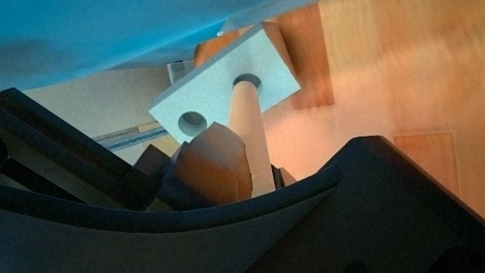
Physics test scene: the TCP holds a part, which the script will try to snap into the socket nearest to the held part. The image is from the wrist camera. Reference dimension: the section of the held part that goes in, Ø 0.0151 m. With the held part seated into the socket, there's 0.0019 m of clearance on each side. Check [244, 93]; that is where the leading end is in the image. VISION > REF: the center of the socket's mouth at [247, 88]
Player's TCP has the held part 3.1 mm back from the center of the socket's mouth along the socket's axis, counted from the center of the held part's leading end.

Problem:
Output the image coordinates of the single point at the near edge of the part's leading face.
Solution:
[244, 80]
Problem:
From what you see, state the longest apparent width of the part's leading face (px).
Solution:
25
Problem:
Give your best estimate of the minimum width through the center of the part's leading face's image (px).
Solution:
24
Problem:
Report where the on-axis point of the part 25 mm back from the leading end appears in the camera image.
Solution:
[245, 104]
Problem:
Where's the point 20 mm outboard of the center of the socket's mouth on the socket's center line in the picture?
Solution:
[248, 102]
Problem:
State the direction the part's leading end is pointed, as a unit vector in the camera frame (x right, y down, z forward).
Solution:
[0.00, -0.37, 0.93]
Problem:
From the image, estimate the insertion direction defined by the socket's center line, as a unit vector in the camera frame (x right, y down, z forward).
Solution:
[-0.01, -0.52, 0.85]
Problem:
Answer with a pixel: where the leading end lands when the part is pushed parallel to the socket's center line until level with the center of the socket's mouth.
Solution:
[244, 91]
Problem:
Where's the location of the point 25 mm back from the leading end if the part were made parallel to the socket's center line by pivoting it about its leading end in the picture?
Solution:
[245, 111]
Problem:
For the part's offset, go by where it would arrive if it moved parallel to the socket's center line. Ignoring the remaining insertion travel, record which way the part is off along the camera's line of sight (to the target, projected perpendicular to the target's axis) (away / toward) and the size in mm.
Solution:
Away, 1.8 mm
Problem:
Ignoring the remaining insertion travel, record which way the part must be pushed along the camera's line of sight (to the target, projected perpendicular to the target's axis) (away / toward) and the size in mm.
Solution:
Toward, 1.8 mm
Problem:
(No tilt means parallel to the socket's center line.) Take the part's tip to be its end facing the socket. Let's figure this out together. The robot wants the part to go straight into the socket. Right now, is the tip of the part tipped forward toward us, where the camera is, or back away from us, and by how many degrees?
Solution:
Back away from us, 9.7 degrees.
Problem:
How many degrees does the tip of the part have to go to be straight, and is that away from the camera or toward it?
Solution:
9.7°, toward the camera
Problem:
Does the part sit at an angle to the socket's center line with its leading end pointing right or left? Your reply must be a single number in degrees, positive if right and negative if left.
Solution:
0.0
